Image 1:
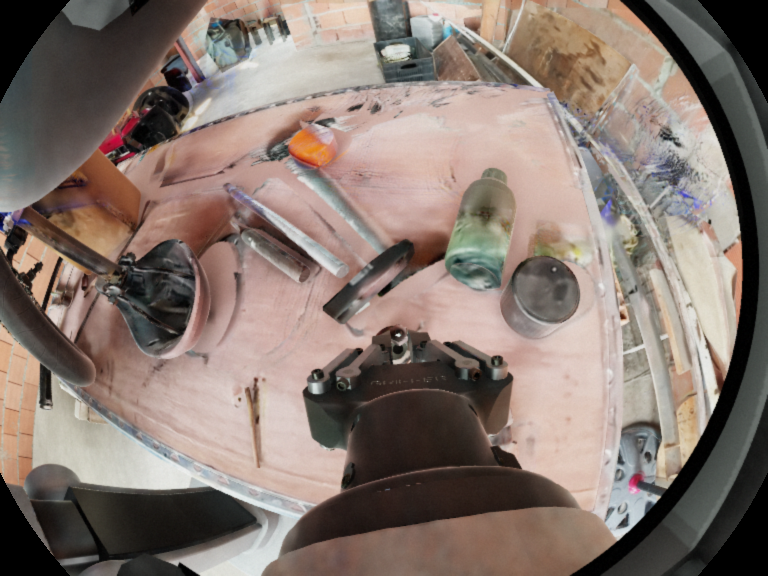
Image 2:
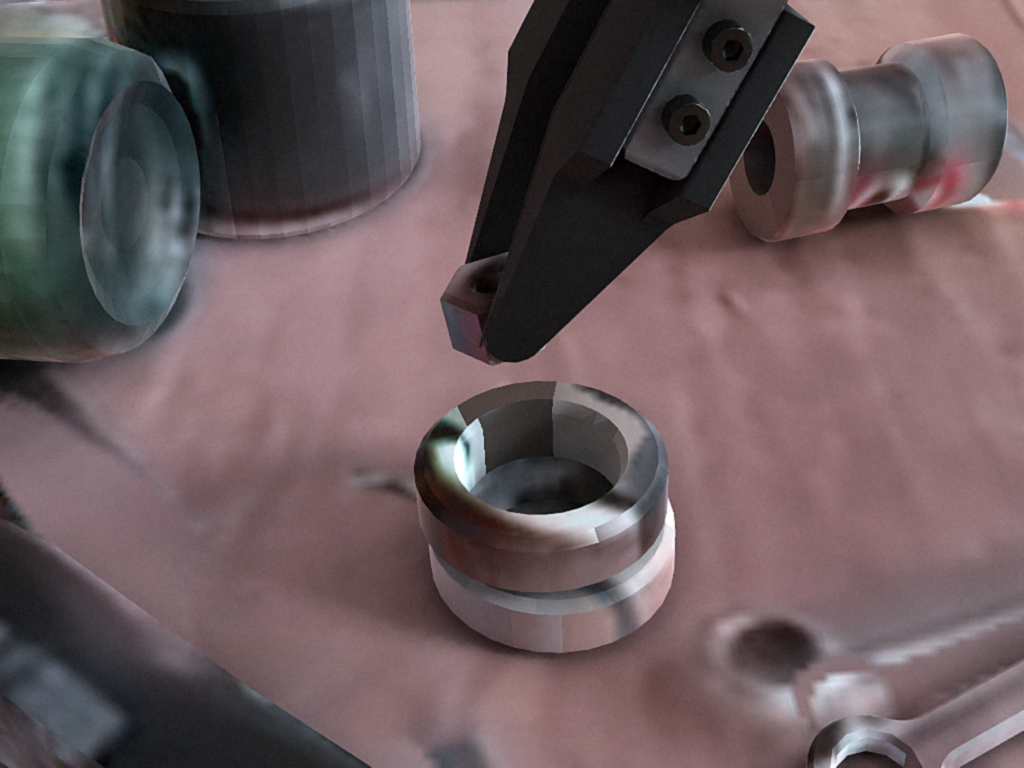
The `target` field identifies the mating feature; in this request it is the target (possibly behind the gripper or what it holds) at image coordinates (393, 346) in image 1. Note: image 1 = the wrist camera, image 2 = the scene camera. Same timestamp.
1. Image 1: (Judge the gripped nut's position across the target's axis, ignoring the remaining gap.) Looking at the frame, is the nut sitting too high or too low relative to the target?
Too high

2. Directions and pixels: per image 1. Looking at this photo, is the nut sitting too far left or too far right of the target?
It's sitting too far right.

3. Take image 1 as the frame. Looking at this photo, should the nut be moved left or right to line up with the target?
It should be moved left.

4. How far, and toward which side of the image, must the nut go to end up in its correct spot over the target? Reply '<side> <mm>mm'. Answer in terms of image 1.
left 6.2mm

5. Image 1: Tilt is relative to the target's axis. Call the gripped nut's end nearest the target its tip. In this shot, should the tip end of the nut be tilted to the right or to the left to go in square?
It should be tilted to the right.

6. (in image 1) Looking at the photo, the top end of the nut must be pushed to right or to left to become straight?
left

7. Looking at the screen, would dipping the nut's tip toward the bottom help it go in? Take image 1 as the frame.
No

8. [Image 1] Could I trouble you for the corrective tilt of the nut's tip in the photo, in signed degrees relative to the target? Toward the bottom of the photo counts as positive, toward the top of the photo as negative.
-8°

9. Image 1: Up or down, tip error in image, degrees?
Down 8°
